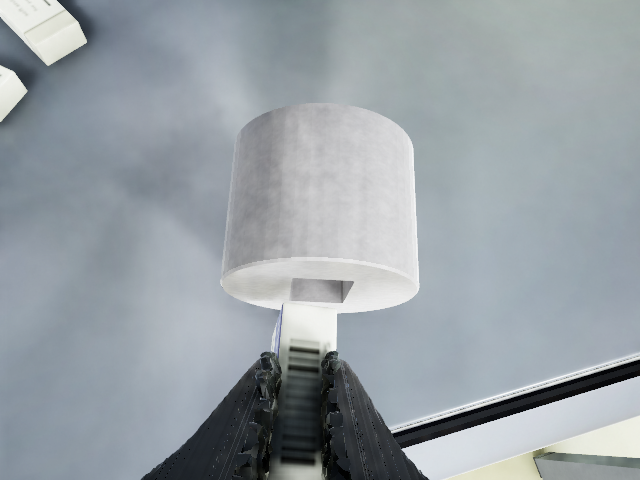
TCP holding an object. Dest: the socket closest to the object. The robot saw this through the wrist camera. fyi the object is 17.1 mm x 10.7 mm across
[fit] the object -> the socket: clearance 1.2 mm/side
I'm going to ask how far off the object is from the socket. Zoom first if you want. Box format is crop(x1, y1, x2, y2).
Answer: crop(150, 150, 480, 480)
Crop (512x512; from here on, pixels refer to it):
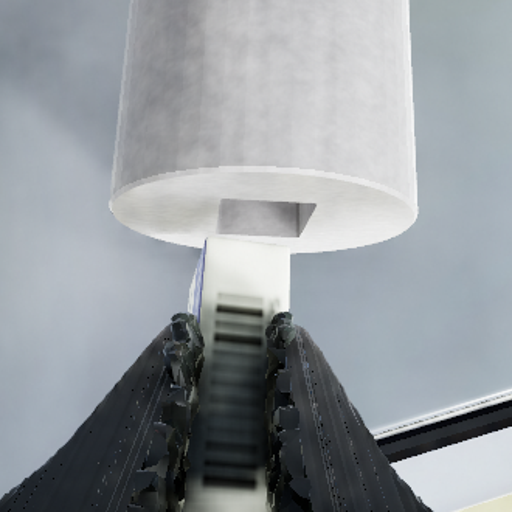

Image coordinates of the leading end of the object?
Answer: [237, 267]

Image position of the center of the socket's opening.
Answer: [263, 219]

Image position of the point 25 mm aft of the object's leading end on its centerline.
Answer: [224, 468]

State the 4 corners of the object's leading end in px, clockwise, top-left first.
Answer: [206, 233], [291, 244], [264, 295], [189, 287]

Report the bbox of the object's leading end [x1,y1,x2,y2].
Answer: [189, 233, 291, 295]

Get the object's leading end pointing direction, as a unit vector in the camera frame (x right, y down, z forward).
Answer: [0.04, -0.83, 0.55]

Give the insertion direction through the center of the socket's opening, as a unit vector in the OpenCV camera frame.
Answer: [0.03, -0.93, 0.36]

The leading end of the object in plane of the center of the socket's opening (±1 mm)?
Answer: No

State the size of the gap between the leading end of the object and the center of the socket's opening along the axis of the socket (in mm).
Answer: 8.4 mm

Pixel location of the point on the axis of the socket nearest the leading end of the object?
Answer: [261, 277]

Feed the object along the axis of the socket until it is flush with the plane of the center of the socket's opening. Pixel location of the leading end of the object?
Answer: [239, 206]

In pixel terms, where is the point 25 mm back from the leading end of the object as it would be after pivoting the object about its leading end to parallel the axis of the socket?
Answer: [229, 472]

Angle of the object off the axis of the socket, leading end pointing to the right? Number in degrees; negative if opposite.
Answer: 1

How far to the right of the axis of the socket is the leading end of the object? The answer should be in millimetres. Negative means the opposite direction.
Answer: -3.3

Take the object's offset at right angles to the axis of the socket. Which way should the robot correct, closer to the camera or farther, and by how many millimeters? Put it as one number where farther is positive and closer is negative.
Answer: +6.6 mm

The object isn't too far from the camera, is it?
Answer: No, it isn't.

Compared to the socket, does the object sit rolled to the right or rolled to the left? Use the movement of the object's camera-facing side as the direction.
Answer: Right

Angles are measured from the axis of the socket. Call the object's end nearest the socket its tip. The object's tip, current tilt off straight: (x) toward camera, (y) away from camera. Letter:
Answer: y

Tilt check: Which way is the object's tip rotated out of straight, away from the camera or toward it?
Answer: The tip is rotated 13° away from the camera.

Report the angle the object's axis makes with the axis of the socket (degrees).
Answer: 13 degrees
